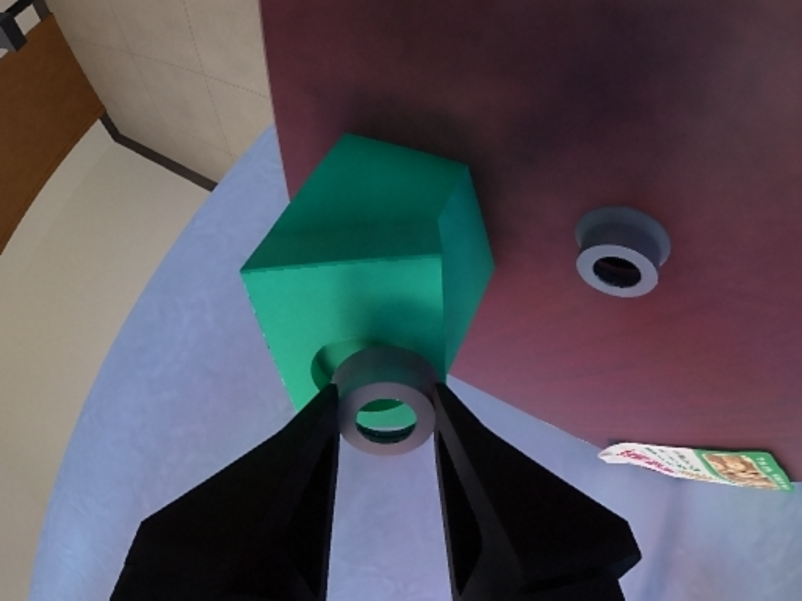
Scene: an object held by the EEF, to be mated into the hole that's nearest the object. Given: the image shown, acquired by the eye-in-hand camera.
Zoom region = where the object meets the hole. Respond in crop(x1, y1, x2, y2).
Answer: crop(200, 220, 510, 530)
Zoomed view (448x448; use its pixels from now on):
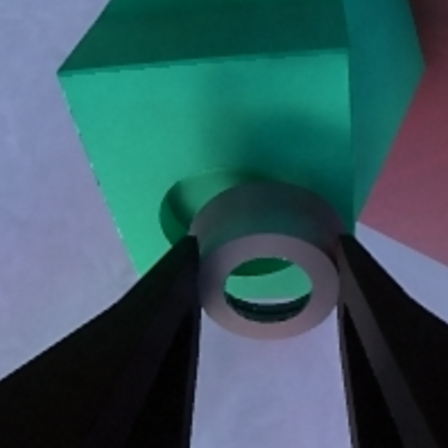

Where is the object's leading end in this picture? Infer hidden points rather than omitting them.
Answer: (268, 249)

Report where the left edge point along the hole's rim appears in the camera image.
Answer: (159, 217)

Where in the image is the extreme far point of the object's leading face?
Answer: (261, 307)

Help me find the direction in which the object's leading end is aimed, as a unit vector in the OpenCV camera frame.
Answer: [-0.03, -0.38, 0.92]

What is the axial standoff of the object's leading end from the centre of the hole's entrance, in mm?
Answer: 6.3

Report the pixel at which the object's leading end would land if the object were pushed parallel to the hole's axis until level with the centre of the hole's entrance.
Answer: (269, 230)

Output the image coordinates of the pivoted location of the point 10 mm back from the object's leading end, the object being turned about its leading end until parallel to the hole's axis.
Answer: (265, 283)

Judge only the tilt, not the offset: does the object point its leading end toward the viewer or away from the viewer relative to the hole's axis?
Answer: Away

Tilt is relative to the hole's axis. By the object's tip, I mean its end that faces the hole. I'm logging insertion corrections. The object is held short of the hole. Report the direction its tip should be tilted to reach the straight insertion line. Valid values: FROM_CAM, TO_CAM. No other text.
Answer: TO_CAM

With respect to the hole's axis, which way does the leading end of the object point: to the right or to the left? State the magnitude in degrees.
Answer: 2° left

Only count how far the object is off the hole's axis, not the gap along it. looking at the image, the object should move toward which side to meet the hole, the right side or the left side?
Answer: the left side

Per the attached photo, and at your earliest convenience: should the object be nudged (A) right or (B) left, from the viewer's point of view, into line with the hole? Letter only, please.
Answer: B
